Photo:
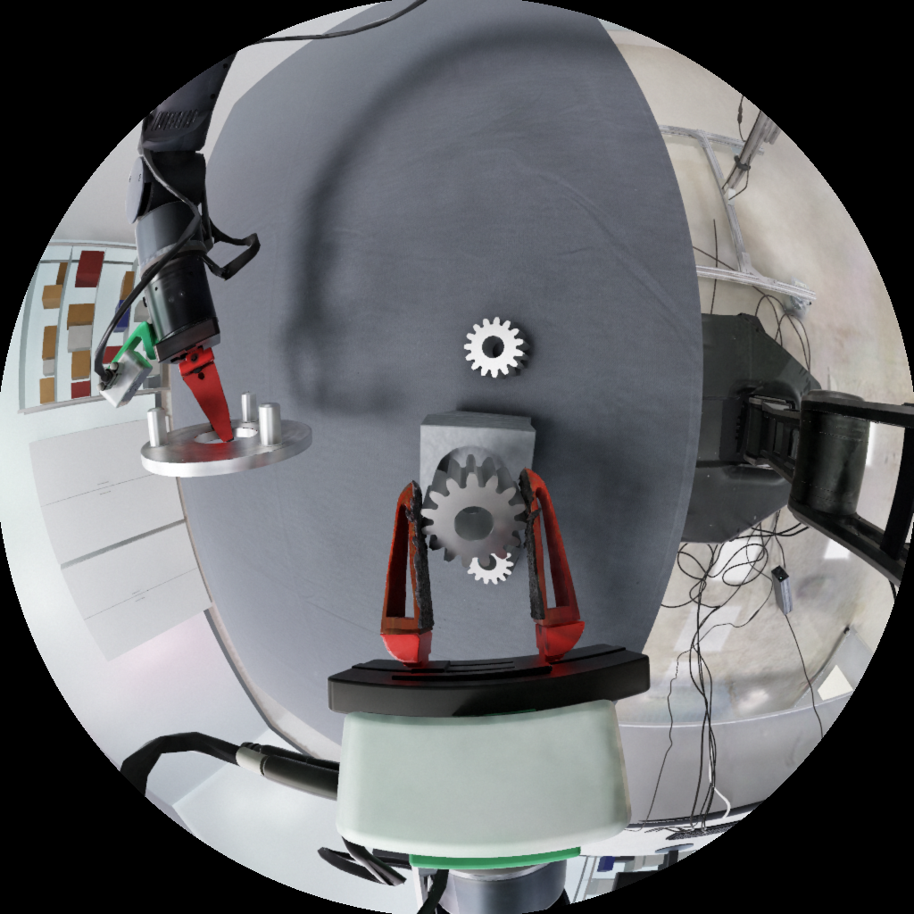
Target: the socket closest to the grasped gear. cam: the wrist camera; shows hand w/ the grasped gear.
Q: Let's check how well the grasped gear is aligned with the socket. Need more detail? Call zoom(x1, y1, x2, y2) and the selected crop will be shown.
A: zoom(360, 370, 560, 570)
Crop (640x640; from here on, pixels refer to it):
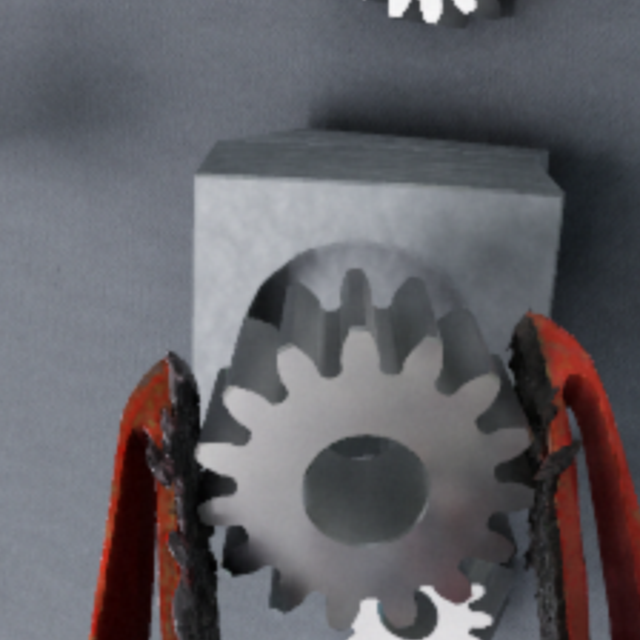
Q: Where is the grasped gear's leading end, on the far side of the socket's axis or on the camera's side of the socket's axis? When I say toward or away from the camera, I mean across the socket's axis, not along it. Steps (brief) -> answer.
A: Leading end at (361, 410), socket at (356, 353)
Gap along the axis ≈ 41.7 mm
Pushed straight in, it lands at (359, 312)
Its miss has a component of 41.5 px towards the camera
Scale that way ≈ 5.1 px/mm
Offset = 41.5 / 5.1 = 8.1 mm
Final answer: Camera's side
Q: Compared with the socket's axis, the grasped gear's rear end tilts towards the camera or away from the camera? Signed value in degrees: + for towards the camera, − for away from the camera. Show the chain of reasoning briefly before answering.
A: If it were straight, the grasped gear would be seen about 25° from end-on
It's seen about 24° from end-on
Its rear end leans 25 - 24 = 1° towards the camera, so its leading end points away from the camera
Final answer: 1
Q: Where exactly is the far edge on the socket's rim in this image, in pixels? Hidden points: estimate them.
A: (359, 458)
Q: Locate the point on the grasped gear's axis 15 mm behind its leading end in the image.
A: (364, 456)
